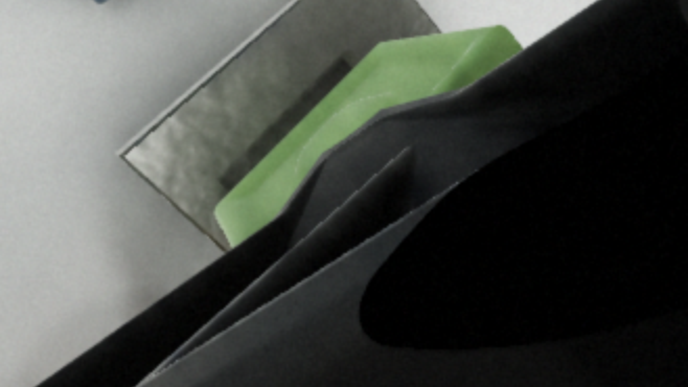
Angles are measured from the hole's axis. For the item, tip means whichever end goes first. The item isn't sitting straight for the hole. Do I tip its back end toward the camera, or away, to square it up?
Away

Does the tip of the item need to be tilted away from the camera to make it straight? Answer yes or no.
no

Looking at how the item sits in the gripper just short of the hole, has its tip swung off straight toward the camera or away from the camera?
Its tip has swung 2.7° away from the camera.

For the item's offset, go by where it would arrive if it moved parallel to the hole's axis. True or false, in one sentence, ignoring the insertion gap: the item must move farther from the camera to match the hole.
True, it must move farther from the camera.

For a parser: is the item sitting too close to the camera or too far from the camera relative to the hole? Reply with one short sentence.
It is too close to the camera.

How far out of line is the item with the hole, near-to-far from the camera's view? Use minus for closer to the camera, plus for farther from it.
-8 mm

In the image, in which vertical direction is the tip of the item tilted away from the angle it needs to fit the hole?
Up

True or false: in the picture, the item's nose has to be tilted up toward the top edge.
False

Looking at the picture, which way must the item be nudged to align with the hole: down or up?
Up

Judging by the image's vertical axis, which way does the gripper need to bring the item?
Up

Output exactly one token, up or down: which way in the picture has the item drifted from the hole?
down
